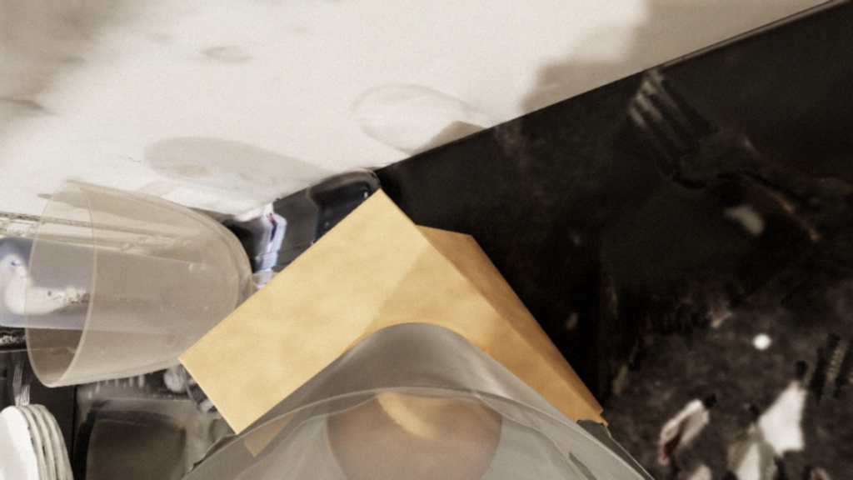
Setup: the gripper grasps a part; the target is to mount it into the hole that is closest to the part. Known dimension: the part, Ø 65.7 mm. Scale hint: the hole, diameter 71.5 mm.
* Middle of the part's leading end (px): [414, 416]
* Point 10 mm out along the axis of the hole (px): [415, 417]
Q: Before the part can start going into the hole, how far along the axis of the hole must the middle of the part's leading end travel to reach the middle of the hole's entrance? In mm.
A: Can't tell exactly when looking along the axis: roughly 0 to 9 mm. A side view would settle it.
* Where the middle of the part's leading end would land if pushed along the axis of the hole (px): [414, 416]
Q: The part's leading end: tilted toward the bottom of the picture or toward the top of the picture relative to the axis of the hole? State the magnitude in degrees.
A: Up, 9.3°
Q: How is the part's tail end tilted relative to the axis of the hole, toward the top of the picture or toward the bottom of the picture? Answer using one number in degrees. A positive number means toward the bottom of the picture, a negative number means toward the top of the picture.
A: 9.3
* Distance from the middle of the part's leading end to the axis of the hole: 0.4 mm
